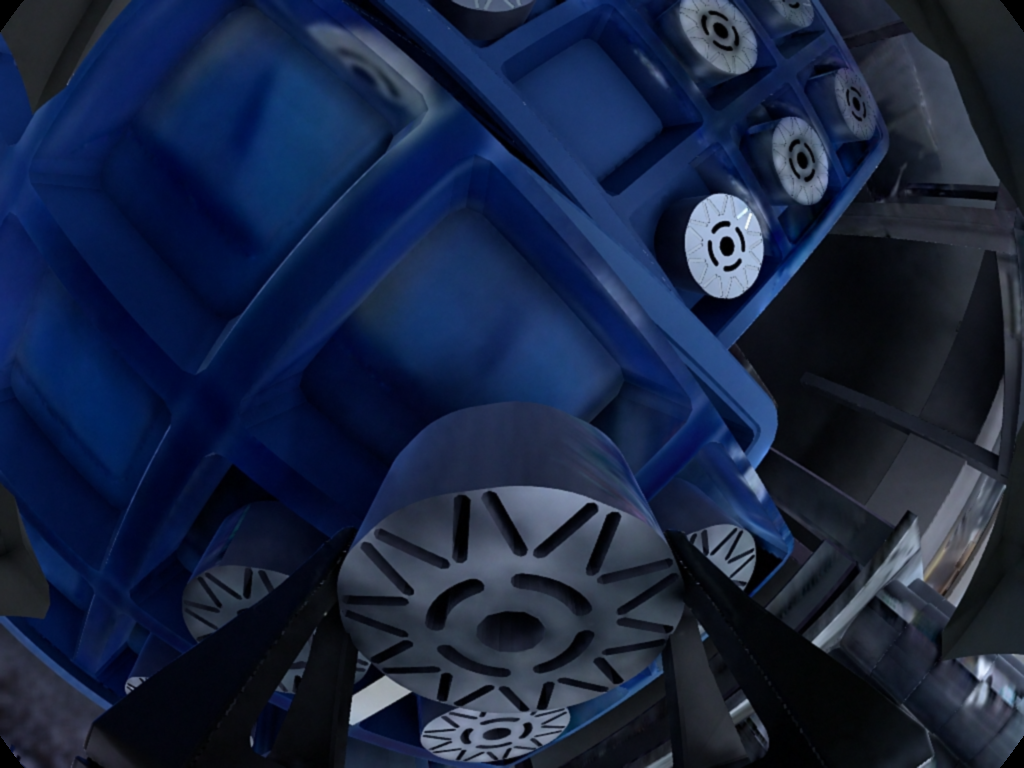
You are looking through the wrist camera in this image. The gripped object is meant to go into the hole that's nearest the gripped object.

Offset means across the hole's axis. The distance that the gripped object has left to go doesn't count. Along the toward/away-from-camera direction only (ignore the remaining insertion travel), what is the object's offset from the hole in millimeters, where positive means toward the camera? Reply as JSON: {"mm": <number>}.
{"mm": -29.5}
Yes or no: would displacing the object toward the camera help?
Yes
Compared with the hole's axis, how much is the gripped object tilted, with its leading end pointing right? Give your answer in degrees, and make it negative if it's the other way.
12
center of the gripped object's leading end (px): x=510, y=523
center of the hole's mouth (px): x=481, y=415
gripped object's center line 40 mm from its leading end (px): x=510, y=630
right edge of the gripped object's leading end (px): x=636, y=487
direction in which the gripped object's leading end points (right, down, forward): [0.00, -0.30, 0.95]
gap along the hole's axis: 12.3 mm
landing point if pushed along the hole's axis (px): x=502, y=501
